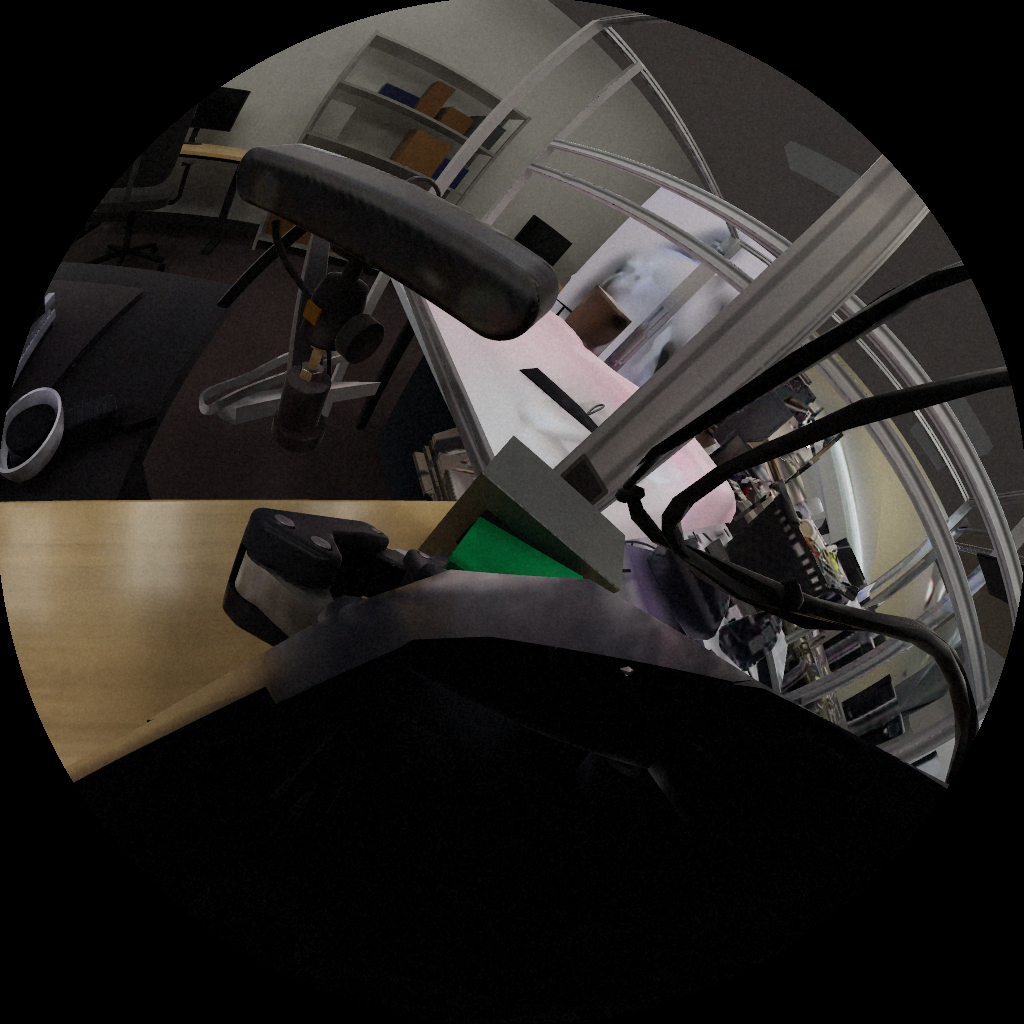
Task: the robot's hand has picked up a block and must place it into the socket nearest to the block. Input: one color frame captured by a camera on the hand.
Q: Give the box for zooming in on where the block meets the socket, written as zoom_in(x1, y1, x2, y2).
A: zoom_in(380, 440, 650, 710)
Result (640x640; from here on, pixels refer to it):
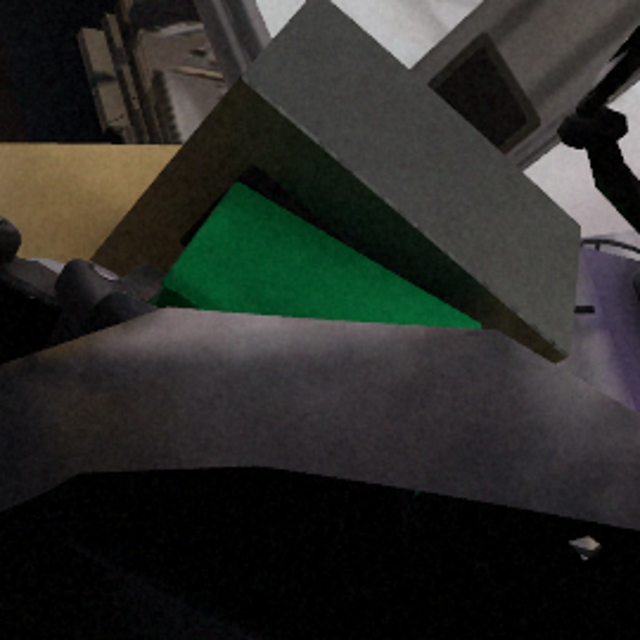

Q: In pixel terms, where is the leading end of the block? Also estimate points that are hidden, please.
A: (330, 297)

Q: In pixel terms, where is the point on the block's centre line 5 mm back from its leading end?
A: (323, 311)

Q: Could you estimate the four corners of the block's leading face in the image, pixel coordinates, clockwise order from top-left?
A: (235, 179), (483, 324), (413, 401), (188, 270)

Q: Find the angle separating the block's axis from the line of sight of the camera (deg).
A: 42

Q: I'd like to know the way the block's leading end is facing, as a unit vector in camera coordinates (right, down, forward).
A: [0.29, -0.49, 0.82]

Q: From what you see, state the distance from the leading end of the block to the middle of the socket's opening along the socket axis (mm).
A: 2.5

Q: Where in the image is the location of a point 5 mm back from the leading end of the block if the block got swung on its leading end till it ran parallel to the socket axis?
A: (323, 312)

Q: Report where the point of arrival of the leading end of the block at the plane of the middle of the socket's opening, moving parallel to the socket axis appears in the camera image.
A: (333, 290)

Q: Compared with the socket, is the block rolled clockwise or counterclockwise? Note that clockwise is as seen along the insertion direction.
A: counterclockwise

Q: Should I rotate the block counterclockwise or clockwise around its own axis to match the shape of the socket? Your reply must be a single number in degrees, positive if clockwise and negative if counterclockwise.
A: 12

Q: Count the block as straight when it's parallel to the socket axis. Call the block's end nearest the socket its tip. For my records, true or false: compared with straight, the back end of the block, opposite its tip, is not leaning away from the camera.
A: True

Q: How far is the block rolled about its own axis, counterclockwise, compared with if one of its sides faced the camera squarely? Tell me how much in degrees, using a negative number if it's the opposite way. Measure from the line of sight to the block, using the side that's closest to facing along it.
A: -8

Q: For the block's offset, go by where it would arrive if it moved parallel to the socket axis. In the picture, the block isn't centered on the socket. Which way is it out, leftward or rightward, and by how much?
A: Rightward, 2.3 mm

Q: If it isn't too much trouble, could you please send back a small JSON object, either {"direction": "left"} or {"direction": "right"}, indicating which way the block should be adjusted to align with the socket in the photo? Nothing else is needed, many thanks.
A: {"direction": "left"}
